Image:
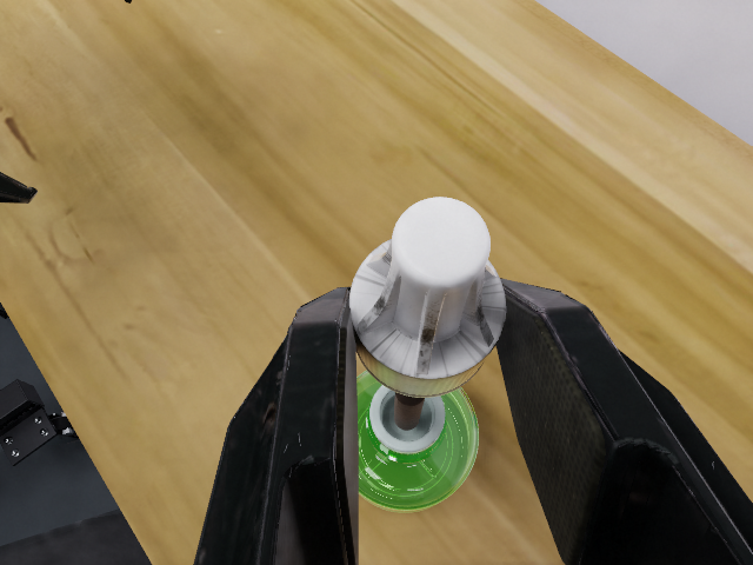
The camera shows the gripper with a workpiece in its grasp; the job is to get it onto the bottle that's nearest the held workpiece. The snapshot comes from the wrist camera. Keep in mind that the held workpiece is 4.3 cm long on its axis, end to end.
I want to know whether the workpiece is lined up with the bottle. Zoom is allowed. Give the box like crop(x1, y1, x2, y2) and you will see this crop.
crop(300, 230, 530, 460)
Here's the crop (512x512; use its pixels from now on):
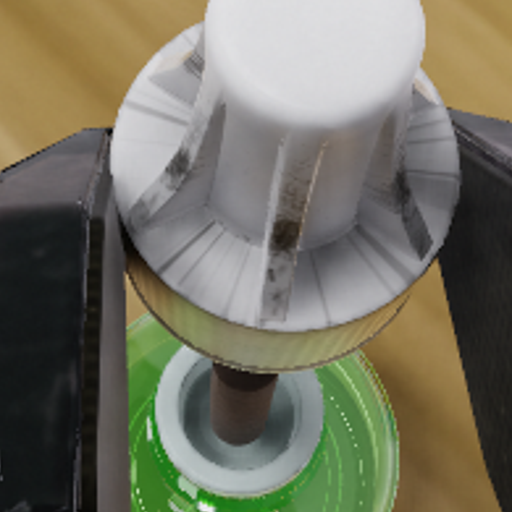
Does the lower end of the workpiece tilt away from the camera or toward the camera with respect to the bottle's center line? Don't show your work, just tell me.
Away
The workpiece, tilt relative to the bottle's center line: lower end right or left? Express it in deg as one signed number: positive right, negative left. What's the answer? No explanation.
-1.2
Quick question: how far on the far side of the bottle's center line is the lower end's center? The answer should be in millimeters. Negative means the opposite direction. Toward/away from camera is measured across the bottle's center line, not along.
9.5
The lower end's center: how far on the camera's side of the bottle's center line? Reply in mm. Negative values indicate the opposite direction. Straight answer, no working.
-9.5
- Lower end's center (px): (270, 219)
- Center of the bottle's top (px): (247, 356)
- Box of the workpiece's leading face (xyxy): [116, 78, 425, 373]
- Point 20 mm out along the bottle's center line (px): (255, 298)
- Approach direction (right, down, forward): [0.02, 0.43, 0.90]
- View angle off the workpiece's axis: 16.8 deg
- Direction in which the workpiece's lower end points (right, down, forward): [0.01, 0.36, 0.93]
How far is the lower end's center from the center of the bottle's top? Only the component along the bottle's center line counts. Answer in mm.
Hard to tell when looking along the axis: probably 5 to 18 mm. A side view would help.
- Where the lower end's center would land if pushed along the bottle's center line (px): (263, 268)
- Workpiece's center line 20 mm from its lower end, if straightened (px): (284, 128)
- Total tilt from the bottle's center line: 4.2 deg
